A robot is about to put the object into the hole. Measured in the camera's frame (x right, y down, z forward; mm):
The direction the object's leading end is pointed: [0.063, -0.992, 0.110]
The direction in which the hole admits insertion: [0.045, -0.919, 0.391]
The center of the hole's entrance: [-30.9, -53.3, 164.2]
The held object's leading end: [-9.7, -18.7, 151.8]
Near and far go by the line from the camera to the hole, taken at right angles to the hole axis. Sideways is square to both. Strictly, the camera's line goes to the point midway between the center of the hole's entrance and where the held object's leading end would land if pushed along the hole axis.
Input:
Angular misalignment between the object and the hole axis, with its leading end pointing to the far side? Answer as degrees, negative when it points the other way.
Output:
-16.6

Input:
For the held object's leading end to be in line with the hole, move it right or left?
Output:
left

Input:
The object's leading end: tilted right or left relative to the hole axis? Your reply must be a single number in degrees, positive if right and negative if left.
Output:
-1.9
